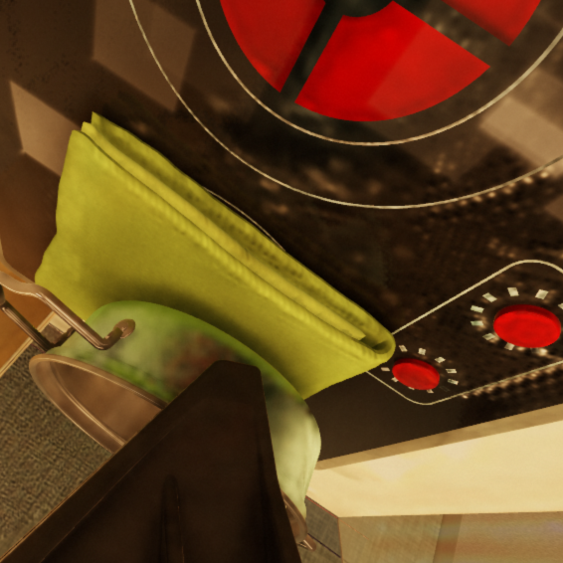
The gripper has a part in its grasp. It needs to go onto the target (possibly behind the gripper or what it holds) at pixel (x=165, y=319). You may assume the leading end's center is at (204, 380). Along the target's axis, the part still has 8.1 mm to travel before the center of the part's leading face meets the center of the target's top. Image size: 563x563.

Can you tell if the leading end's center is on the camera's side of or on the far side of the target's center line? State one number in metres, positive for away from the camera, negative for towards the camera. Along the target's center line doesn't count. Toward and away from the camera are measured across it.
0.0070
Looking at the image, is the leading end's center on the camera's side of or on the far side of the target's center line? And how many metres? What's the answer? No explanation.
Far side, 0.0070 m
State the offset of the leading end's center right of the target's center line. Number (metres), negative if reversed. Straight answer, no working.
0.0231
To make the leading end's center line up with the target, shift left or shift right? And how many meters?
Left, 0.0231 m
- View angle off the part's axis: 69 degrees
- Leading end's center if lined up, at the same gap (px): (152, 336)
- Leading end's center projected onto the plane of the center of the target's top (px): (215, 362)
